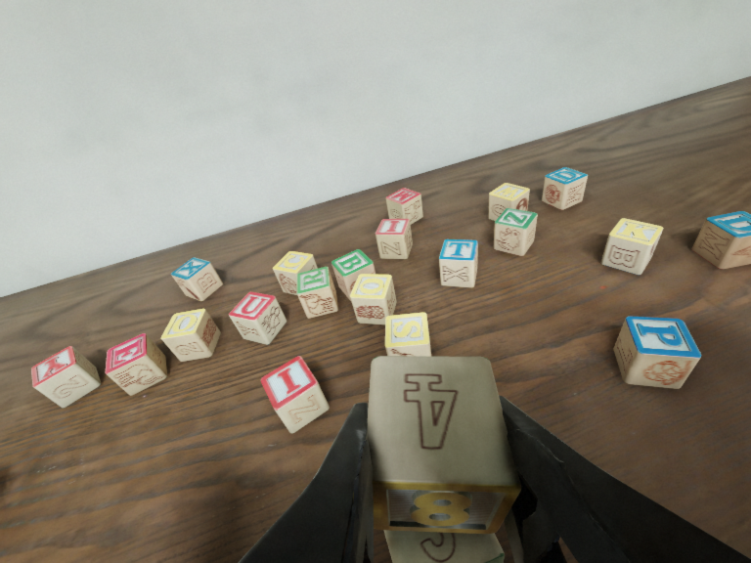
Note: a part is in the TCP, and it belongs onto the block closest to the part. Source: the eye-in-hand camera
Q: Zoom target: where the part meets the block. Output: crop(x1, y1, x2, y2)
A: crop(350, 333, 580, 563)
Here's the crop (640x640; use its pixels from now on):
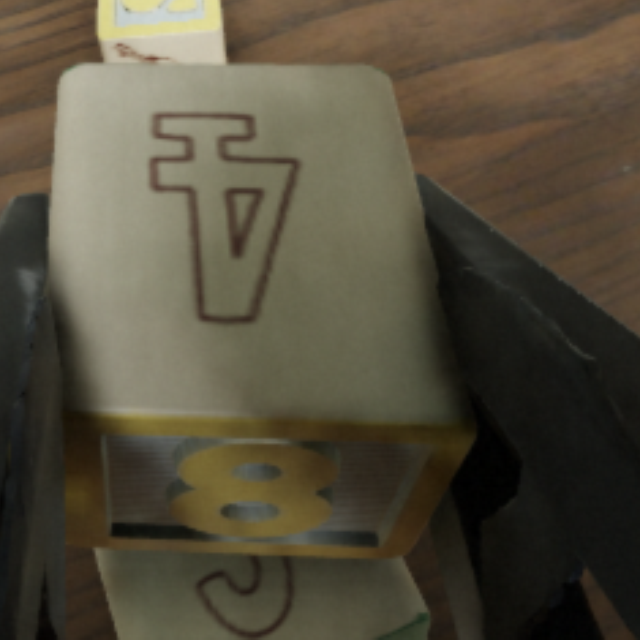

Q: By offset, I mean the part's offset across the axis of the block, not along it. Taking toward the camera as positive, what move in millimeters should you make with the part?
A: 5 mm

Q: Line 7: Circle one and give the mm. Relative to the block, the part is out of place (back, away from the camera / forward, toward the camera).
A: Back, away from the camera, 5 mm

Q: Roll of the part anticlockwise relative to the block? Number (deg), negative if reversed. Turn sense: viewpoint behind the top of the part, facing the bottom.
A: -20

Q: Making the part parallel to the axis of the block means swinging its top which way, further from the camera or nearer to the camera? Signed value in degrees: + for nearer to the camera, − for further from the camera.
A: -1

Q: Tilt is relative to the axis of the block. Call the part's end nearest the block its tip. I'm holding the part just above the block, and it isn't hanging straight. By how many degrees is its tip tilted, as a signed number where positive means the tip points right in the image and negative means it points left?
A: -7°
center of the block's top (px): (227, 506)
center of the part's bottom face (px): (219, 375)
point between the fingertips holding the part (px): (215, 238)
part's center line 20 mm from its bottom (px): (230, 276)
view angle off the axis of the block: 16°
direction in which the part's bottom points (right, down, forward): [0.05, 0.76, 0.64]
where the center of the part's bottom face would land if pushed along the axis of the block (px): (232, 449)
